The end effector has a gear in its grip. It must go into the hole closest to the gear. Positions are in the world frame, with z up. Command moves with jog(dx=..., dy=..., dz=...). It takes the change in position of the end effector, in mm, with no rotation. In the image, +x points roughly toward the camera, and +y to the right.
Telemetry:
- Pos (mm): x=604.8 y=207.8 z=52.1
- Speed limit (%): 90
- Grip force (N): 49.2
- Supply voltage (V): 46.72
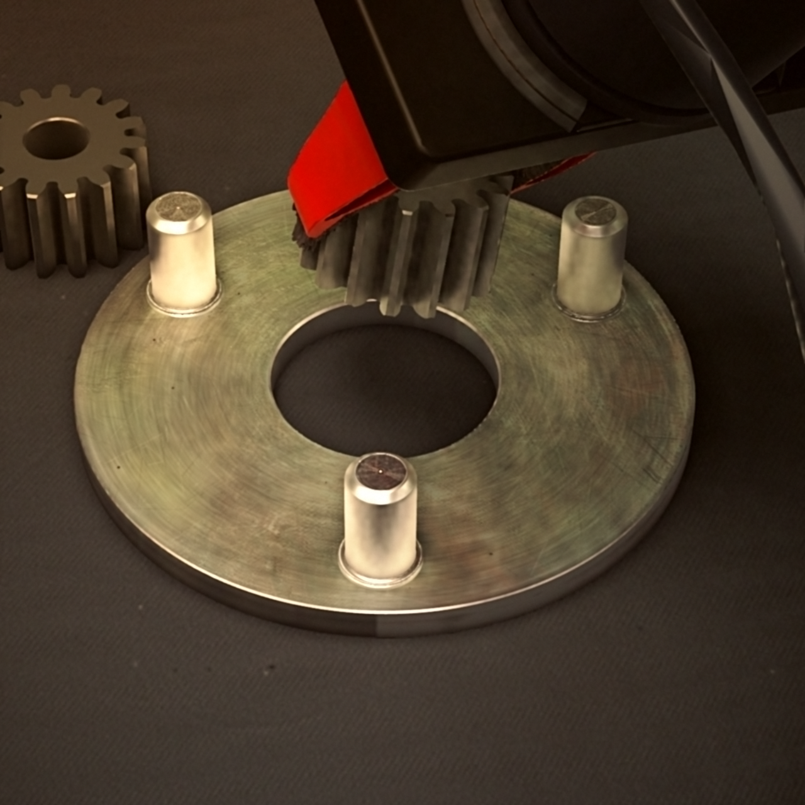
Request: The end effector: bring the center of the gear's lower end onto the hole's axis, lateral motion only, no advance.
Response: jog(dx=1.9, dy=-2.1, dz=0.0)
